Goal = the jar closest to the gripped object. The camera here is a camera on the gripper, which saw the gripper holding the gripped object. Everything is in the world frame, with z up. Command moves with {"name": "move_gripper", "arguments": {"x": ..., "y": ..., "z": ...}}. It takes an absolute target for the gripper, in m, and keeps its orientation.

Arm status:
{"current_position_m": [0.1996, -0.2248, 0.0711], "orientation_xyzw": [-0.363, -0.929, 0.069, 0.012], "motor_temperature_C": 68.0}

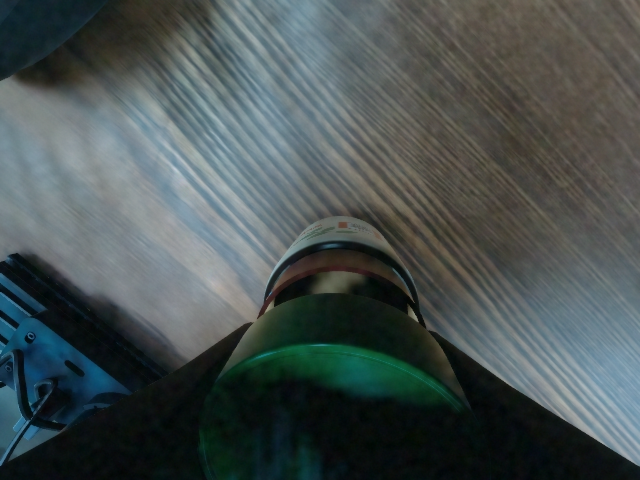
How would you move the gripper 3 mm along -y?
{"name": "move_gripper", "arguments": {"x": 0.1996, "y": -0.2278, "z": 0.0711}}
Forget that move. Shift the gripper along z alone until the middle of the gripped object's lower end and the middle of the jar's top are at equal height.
{"name": "move_gripper", "arguments": {"x": 0.1996, "y": -0.2248, "z": 0.0600}}
